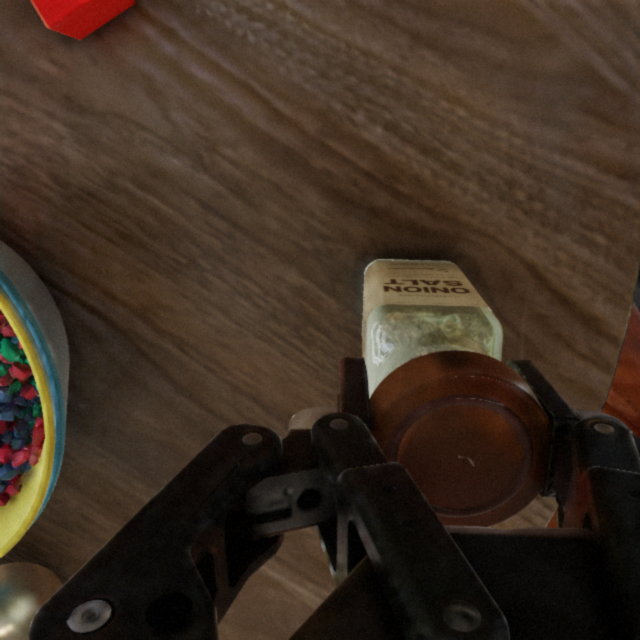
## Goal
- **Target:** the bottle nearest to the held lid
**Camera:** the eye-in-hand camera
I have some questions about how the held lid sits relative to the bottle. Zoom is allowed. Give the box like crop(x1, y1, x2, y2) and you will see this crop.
crop(220, 210, 570, 560)
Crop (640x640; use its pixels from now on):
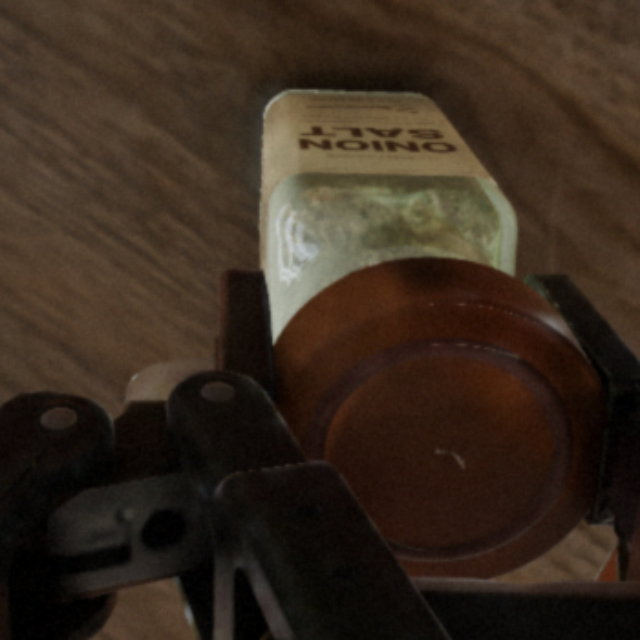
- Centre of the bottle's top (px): x=404, y=358
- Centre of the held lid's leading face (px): x=421, y=402
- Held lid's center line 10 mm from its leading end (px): x=434, y=445
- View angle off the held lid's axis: 34°
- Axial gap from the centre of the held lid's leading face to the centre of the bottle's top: 20.6 mm
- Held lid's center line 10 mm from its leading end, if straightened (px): x=433, y=440
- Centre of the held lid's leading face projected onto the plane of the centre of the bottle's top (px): x=400, y=337

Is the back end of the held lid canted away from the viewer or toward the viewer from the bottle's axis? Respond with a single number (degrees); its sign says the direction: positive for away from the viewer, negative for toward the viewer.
+4

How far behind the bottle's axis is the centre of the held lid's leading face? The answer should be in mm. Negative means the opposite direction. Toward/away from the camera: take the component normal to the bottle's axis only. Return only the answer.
-3.7

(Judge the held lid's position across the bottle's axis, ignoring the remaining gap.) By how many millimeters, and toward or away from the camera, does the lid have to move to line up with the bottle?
3.7 mm away from the camera.
